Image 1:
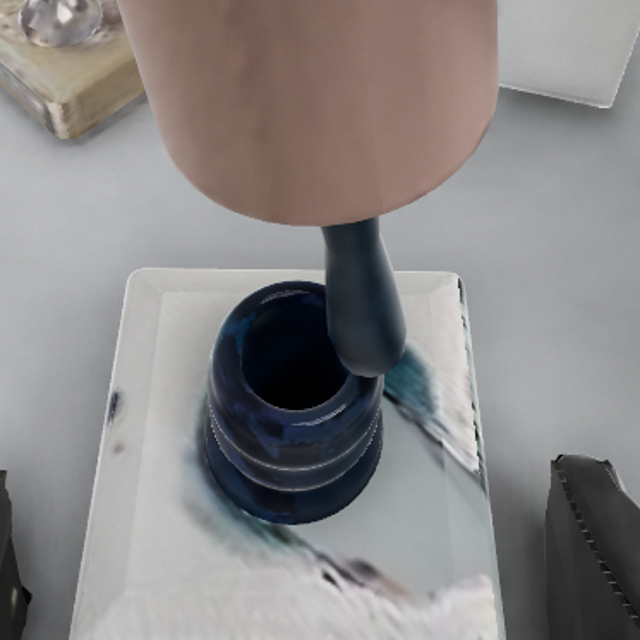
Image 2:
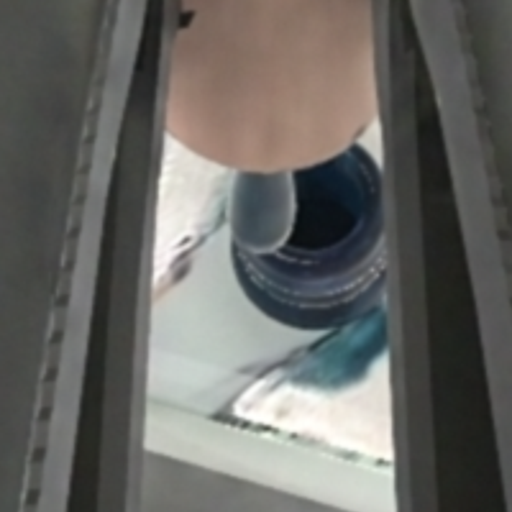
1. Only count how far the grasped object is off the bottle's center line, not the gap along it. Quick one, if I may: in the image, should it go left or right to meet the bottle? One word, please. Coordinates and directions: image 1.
left

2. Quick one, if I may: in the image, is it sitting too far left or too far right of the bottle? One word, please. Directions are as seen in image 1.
right

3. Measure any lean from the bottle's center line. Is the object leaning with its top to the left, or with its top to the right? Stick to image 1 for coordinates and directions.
Top to the left

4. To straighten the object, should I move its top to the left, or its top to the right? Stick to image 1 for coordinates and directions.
Top to the right

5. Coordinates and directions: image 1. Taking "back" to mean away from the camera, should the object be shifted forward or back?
back

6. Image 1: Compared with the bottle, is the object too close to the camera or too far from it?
Too close

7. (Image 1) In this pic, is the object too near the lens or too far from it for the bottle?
Too near
